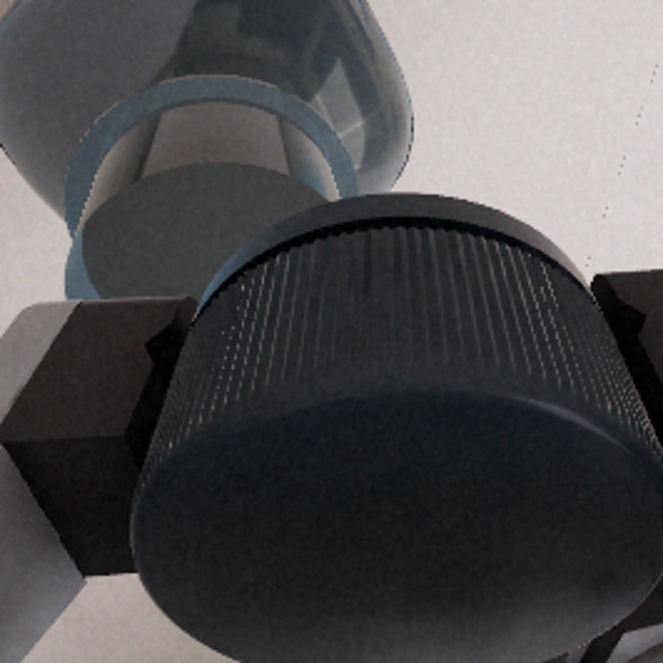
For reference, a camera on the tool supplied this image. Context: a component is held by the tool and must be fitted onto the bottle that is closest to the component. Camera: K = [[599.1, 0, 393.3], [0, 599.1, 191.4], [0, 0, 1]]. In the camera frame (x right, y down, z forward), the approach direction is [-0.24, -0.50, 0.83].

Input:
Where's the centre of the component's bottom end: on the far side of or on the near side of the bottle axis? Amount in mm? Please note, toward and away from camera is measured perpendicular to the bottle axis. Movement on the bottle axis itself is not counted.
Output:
0 mm
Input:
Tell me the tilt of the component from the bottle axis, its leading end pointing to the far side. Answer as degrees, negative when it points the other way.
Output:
1
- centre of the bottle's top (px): (222, 287)
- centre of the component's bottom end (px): (397, 366)
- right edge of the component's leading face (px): (599, 355)
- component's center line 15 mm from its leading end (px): (404, 518)
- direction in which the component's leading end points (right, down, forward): [-0.03, -0.51, 0.86]
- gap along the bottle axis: 17 mm
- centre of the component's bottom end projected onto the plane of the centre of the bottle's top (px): (361, 258)
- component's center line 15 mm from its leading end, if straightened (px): (447, 514)
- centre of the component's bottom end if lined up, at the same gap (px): (223, 408)
